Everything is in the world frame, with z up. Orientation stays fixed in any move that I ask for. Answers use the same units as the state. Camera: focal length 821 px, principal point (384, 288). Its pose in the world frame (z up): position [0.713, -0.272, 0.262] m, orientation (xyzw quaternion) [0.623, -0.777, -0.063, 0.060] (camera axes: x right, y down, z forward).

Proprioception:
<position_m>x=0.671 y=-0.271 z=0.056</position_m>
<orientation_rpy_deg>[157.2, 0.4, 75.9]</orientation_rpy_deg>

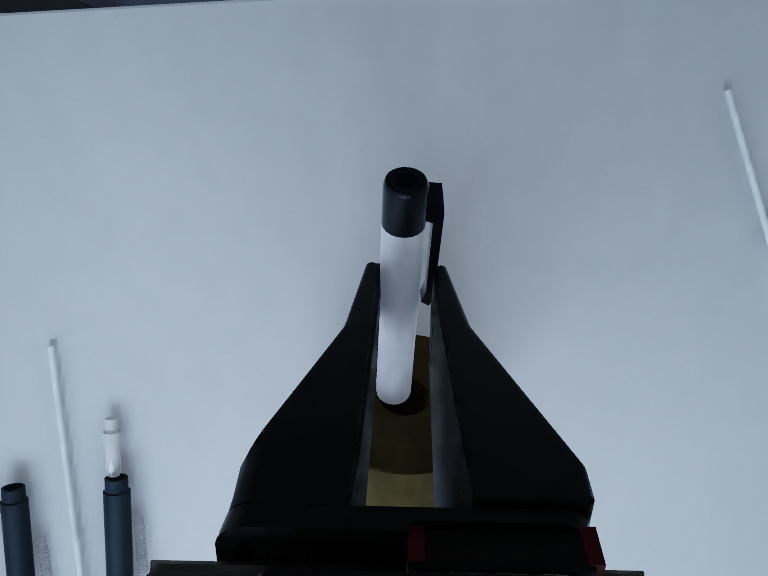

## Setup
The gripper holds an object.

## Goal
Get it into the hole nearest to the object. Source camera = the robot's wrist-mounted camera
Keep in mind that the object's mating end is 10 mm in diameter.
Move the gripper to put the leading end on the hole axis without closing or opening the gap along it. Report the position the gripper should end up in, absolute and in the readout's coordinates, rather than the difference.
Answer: x=0.670 y=-0.274 z=0.055
